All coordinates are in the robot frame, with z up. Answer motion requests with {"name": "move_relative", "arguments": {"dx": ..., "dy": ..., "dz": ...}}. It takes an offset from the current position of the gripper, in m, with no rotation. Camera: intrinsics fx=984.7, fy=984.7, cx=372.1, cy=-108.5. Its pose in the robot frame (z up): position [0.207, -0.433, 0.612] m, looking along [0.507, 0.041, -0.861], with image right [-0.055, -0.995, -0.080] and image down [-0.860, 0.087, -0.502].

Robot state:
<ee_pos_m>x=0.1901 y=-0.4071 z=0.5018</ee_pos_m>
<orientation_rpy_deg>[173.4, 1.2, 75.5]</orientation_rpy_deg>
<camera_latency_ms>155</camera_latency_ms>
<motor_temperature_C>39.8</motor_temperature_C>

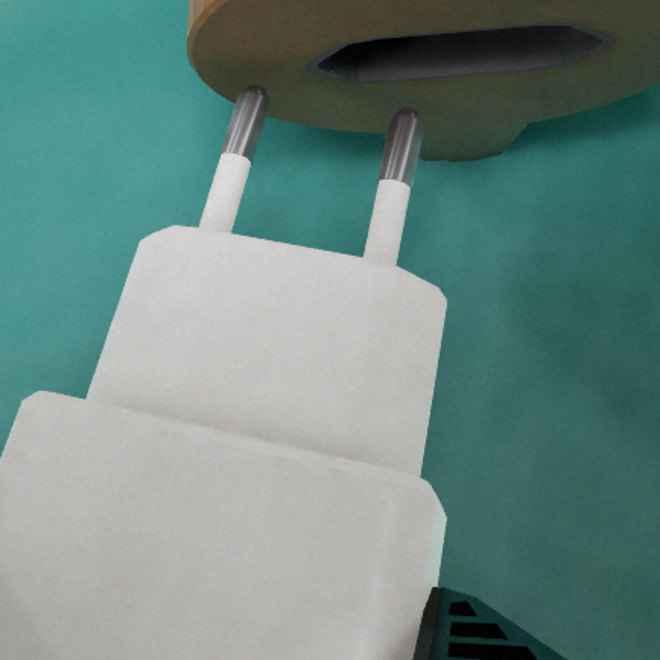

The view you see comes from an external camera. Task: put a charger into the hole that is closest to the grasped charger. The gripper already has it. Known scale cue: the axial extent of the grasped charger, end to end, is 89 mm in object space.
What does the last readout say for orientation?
[173.4, 1.2, 75.5]
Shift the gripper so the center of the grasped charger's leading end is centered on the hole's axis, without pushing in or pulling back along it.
{"name": "move_relative", "arguments": {"dx": 0.0000, "dy": -0.0155, "dz": -0.0021}}
